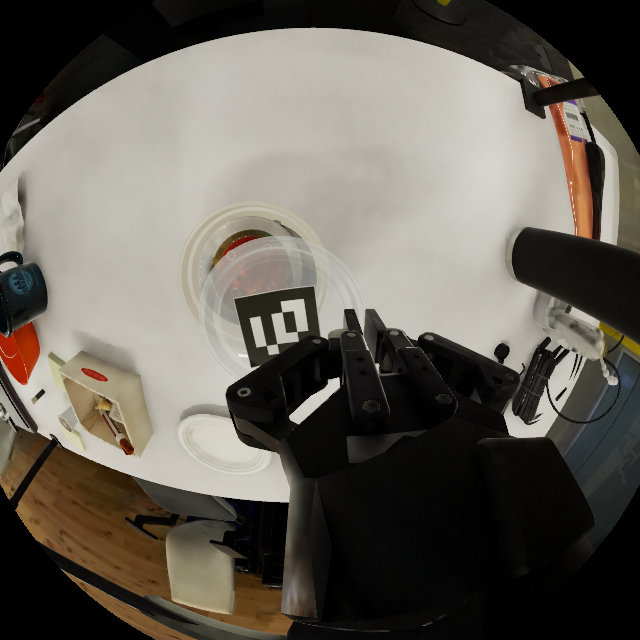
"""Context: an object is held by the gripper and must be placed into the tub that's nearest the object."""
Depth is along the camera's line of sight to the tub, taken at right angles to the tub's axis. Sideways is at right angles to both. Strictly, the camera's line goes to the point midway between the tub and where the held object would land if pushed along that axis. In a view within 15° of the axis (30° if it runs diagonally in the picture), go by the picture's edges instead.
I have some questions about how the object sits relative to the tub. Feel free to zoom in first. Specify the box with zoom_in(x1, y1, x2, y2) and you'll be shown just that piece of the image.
zoom_in(120, 80, 500, 460)
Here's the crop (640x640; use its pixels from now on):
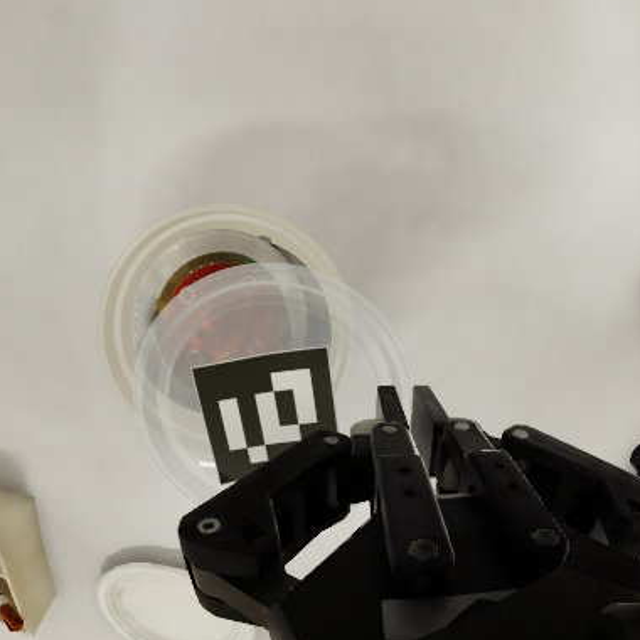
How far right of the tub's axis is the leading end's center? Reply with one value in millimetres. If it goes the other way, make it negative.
32.6
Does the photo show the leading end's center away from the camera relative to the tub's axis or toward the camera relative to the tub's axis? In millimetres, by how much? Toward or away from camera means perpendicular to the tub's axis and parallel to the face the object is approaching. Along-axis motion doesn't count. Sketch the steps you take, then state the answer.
Leading end at (271,406), tub at (217,342)
Gap along the axis ≈ 3.5 mm
Pushed straight in, it lands at (272,403)
Its miss has a component of 29.3 px away from the camera
Scale that way ≈ 2.2 px/mm
Offset = 29.3 / 2.2 = 13.3 mm
Final answer: away, 13.3 mm
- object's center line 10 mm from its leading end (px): (268,416)
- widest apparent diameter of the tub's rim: 250 px
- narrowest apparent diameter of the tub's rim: 239 px
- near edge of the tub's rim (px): (279,224)
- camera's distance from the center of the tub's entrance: 17.6 cm
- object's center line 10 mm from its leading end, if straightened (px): (268,416)
